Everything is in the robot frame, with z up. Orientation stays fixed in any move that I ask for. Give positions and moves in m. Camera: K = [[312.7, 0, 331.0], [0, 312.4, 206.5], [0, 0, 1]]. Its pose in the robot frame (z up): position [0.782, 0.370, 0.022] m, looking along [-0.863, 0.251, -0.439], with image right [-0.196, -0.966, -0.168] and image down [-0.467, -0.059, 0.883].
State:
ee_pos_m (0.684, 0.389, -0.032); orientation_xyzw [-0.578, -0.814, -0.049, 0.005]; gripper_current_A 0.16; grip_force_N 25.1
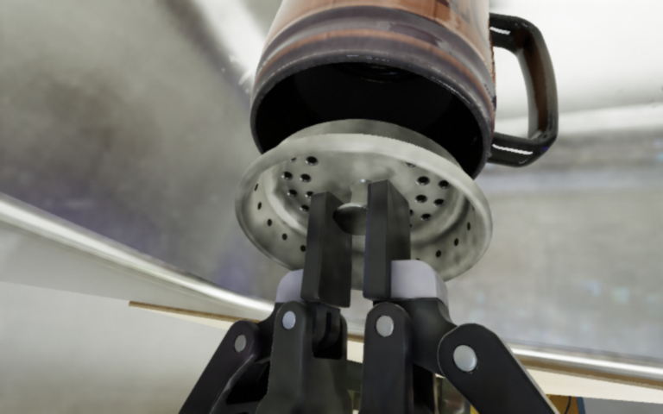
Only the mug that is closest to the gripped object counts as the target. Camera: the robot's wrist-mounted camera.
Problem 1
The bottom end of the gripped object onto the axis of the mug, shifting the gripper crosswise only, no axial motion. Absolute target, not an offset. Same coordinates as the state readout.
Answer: (0.690, 0.389, -0.032)
